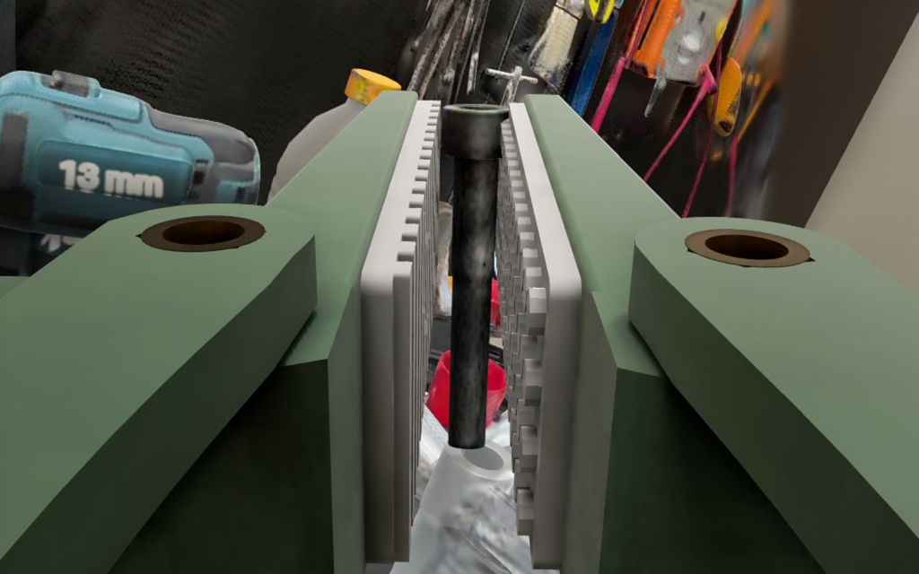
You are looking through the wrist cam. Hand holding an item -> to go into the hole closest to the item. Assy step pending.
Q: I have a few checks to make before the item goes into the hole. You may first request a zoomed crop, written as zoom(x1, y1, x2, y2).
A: zoom(370, 244, 700, 574)
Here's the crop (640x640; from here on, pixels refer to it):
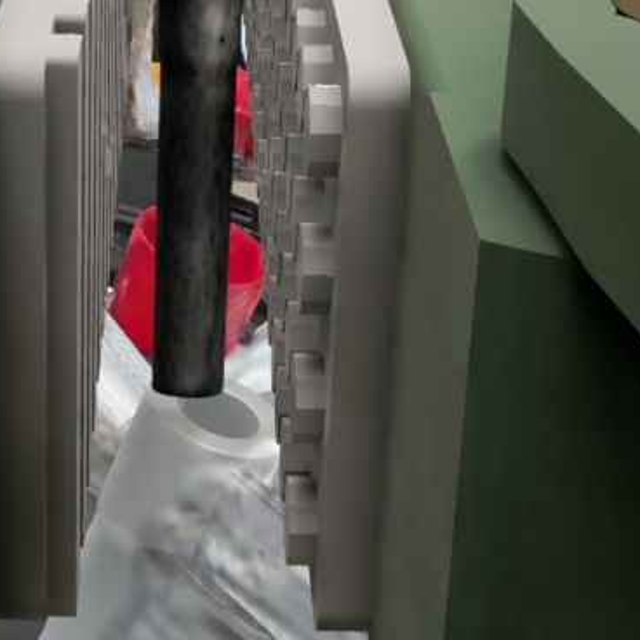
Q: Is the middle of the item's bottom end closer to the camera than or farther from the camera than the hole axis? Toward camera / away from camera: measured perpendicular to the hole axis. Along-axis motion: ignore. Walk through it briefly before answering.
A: Bottom at (187, 392), hole at (219, 410)
Gap along the axis ≈ 2.3 mm
Pushed straight in, it lands at (176, 416)
Its miss has a component of 22.7 px closer to the camera
Scale that way ≈ 6.55 px/mm
Offset = 22.7 / 6.55 = 3.5 mm
Answer: closer
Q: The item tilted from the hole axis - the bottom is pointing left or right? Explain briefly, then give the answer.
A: Bottom at (187, 392)
30 mm back along its center line: (200, 12)
If it were straight, that would be at (337, 40)
The difference has a component of 135.6 px left
At about 14.42 px/mm, that's 135.6 / 14.42 = 9.4 mm
Its tail end leans asin(9.4 / 30) = 18° that way, so its bottom points right
Answer: right
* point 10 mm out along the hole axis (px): (265, 303)
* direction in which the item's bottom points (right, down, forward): [-0.03, 0.94, 0.35]
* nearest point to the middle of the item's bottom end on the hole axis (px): (229, 386)
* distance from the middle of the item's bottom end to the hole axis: 4.4 mm
